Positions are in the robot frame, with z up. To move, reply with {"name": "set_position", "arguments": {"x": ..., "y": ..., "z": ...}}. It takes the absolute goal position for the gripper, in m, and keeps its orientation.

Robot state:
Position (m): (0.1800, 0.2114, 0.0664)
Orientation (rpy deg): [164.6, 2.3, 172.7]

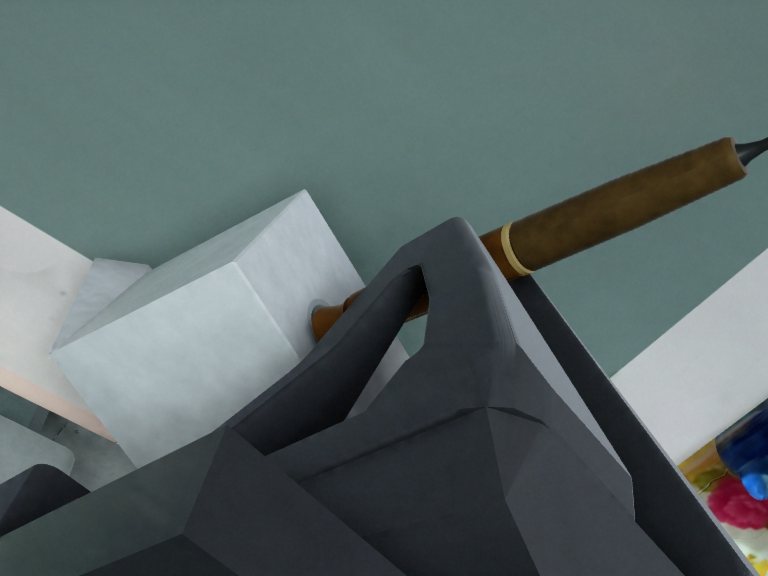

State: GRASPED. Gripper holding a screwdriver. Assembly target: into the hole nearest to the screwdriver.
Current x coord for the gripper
0.1800 m
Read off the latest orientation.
[164.6, 2.3, 172.7]
